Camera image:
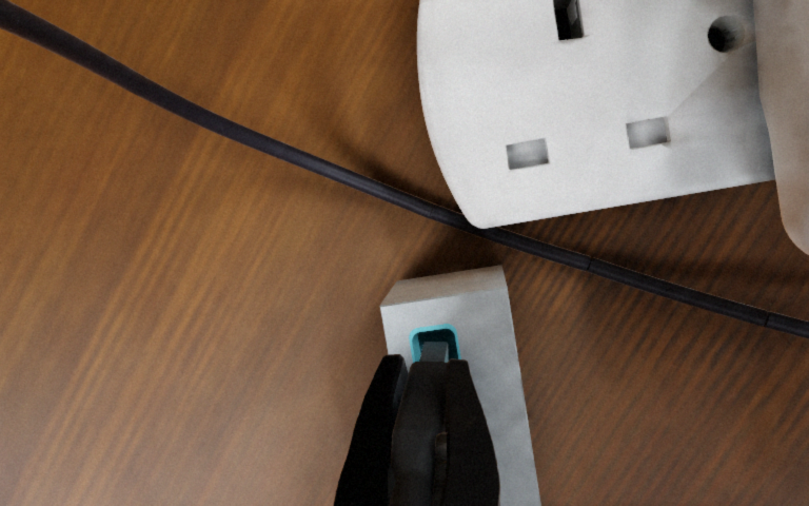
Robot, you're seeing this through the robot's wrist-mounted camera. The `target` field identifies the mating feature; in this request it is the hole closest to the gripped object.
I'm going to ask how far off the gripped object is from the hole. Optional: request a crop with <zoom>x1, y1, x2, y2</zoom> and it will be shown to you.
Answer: <zoom>300, 210, 590, 500</zoom>
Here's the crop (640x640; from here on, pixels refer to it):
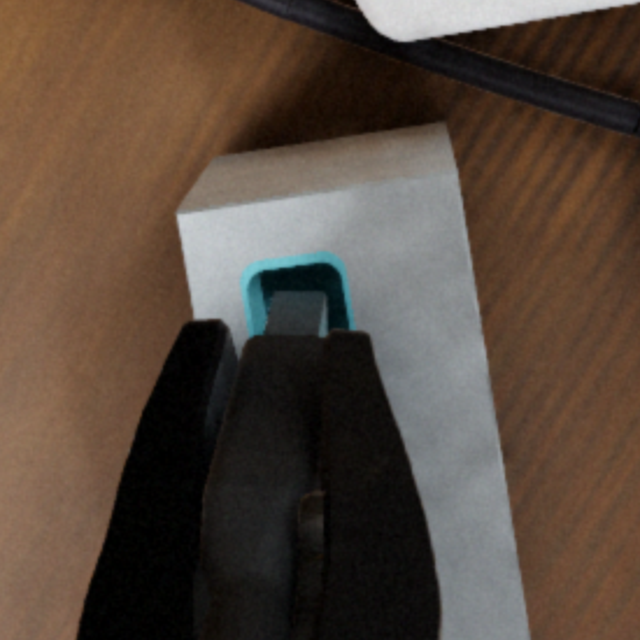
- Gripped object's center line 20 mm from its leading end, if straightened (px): x=286, y=431
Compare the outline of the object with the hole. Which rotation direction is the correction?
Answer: Counterclockwise
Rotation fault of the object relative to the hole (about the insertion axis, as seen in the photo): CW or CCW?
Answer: CW
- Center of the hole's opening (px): x=305, y=351
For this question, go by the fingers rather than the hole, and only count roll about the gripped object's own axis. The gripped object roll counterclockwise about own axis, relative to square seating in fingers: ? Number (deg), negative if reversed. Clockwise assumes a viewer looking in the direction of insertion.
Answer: 1
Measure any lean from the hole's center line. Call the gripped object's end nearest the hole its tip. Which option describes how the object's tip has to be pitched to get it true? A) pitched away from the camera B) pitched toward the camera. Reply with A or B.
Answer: A
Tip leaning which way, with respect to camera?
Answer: Toward the camera.
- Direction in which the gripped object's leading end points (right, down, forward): [0.12, -0.28, 0.95]
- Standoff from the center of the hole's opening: 2 mm
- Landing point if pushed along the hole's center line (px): x=302, y=350
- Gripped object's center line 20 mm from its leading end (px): x=279, y=474
